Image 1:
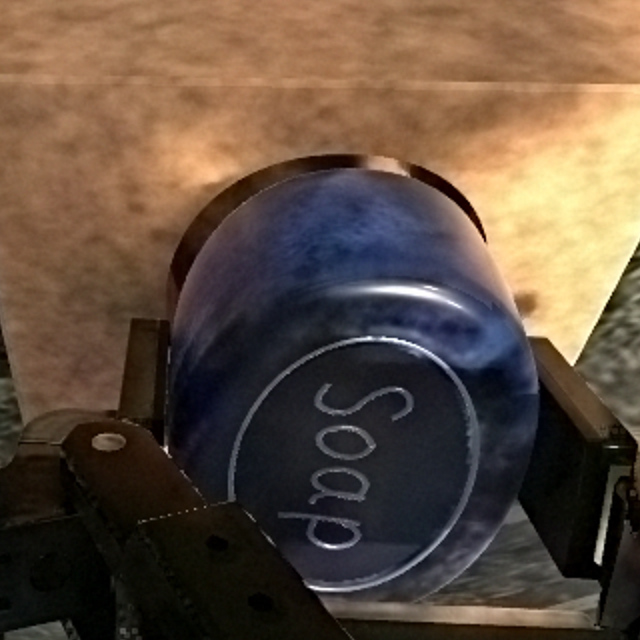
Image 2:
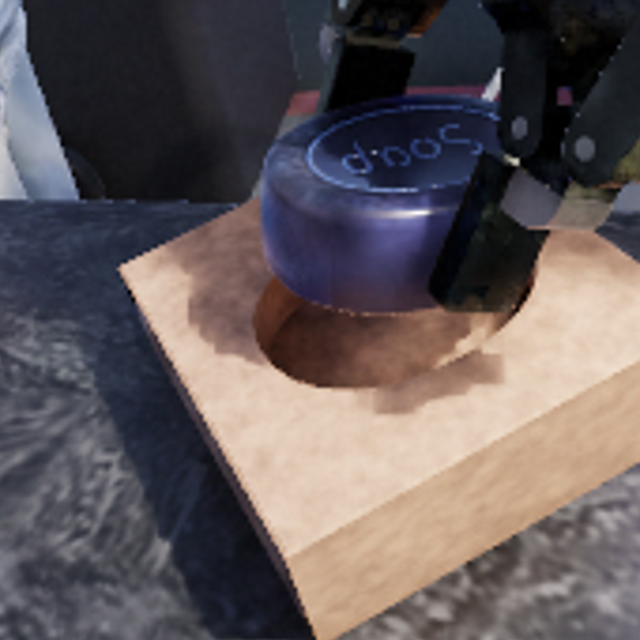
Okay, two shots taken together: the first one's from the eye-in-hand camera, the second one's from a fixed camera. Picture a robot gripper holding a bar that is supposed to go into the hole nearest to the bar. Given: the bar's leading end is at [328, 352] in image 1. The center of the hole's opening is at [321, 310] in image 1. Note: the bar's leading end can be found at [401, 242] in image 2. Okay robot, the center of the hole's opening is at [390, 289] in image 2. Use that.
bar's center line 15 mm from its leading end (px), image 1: [339, 412]
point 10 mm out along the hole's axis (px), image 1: [325, 354]
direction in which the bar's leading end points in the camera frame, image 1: [0.00, -0.60, 0.80]
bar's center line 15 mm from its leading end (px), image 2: [406, 194]
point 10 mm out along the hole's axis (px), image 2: [385, 262]
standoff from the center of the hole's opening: 14 mm
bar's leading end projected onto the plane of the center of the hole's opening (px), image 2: [407, 279]
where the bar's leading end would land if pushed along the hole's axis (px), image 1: [323, 291]

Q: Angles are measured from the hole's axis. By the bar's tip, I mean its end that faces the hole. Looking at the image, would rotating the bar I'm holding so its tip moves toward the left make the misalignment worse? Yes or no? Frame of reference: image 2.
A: Yes

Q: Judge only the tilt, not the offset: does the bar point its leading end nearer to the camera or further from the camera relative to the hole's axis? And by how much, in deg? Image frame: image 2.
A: nearer, 6 degrees

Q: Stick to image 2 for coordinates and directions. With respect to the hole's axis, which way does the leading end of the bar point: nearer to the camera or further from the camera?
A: nearer

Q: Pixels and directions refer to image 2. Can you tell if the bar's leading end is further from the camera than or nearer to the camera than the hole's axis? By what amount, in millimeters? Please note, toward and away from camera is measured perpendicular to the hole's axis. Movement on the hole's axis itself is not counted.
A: further, 3 mm

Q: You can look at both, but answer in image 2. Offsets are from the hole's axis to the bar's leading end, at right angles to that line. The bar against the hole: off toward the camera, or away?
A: away

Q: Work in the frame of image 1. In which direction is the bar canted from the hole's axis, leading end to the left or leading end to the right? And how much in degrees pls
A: left, 3 degrees

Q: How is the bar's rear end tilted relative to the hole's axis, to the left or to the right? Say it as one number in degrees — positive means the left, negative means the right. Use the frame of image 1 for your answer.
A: -3
